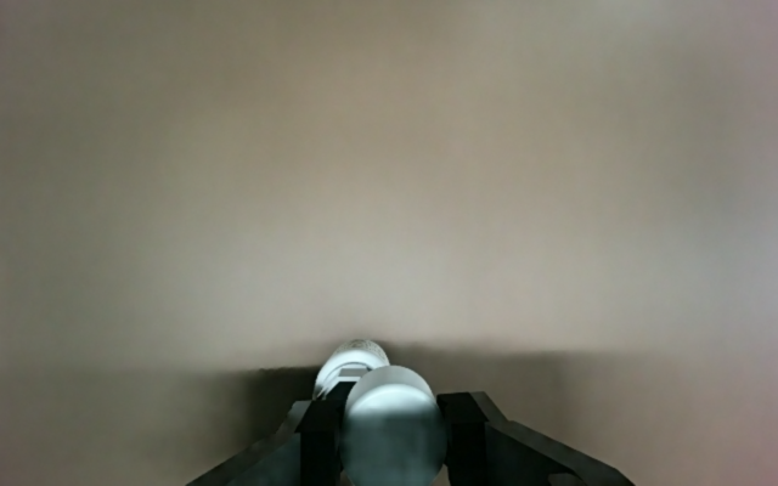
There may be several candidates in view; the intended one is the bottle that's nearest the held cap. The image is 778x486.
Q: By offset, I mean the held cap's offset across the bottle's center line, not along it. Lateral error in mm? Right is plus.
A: 13.4 mm
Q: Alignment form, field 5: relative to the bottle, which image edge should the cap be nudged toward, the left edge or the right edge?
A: Left edge
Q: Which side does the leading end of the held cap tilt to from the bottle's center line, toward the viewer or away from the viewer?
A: toward
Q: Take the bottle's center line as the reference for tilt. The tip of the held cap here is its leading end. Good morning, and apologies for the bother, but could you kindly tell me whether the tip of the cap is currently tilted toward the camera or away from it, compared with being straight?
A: Toward
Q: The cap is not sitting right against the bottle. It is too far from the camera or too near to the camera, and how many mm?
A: Too near to the camera, by 1.6 mm.
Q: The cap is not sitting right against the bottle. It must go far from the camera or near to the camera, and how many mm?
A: Far from the camera, by 1.6 mm.
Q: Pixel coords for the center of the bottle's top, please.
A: (349, 414)
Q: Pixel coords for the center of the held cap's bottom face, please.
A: (390, 412)
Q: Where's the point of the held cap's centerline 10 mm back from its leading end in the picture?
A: (393, 433)
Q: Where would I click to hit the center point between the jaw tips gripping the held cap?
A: (391, 417)
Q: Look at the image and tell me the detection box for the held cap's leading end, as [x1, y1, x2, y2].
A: [344, 364, 435, 461]
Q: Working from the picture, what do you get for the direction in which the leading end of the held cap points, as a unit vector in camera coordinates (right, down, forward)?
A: [-0.06, 0.09, 0.99]
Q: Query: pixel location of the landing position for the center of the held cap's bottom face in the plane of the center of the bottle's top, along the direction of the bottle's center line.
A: (390, 408)
